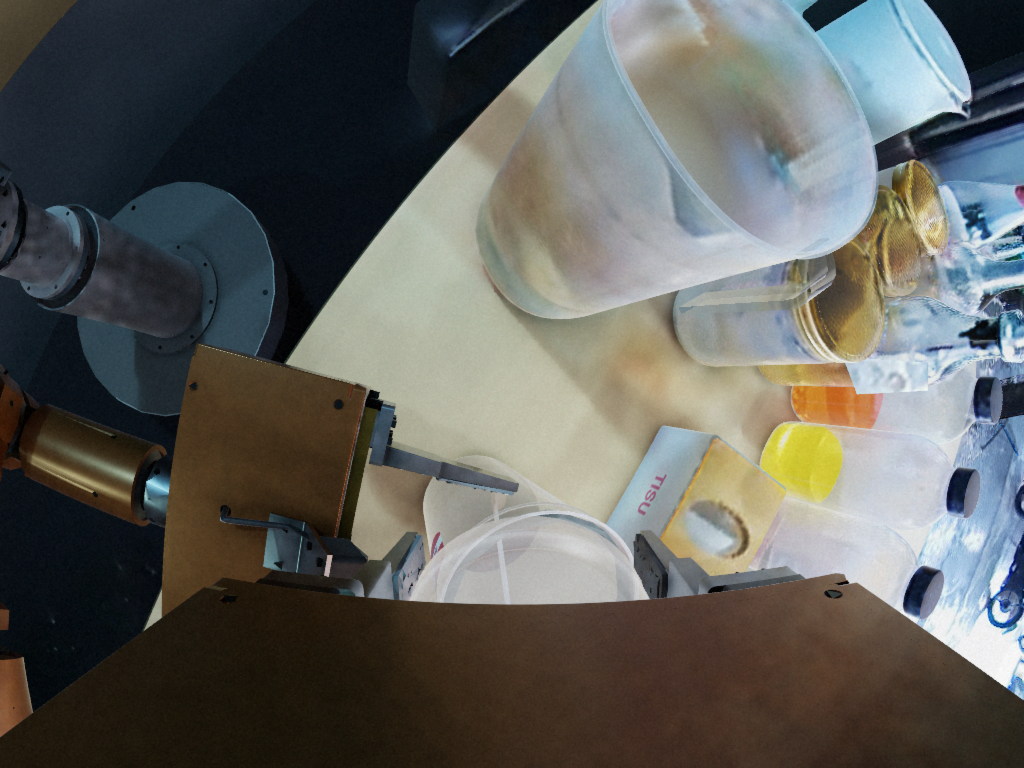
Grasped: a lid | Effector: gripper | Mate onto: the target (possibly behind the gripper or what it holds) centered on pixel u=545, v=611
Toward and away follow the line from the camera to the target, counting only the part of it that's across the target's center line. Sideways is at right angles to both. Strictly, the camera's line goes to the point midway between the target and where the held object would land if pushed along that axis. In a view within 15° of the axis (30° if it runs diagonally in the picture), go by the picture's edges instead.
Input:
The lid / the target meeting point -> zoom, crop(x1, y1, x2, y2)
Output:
crop(370, 378, 760, 768)
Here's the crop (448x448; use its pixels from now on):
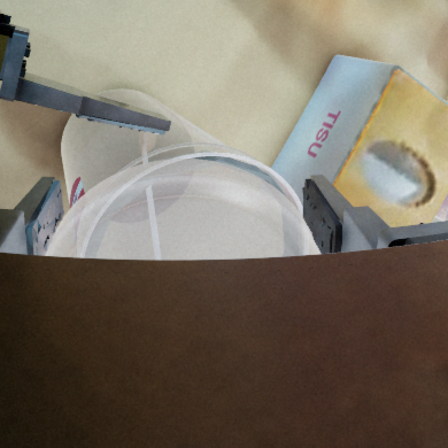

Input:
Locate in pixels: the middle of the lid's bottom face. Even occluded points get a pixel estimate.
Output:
[182, 286]

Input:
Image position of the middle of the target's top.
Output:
[201, 268]

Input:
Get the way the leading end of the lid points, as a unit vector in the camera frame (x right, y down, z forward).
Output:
[0.01, -0.02, 1.00]

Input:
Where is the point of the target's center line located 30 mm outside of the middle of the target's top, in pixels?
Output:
[228, 306]

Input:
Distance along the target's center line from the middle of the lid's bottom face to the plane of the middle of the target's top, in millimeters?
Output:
17.6 mm

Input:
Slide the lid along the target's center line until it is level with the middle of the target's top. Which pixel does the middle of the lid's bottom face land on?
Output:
[170, 265]

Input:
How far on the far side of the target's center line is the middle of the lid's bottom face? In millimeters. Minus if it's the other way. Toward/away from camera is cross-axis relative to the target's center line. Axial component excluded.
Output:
-8.8

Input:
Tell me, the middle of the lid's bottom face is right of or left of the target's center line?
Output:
left

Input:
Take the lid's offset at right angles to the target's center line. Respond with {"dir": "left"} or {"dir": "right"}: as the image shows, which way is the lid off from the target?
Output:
{"dir": "left"}

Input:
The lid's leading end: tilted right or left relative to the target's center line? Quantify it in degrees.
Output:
13° right

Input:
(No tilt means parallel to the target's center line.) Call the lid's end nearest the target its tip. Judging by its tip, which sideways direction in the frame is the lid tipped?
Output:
Right
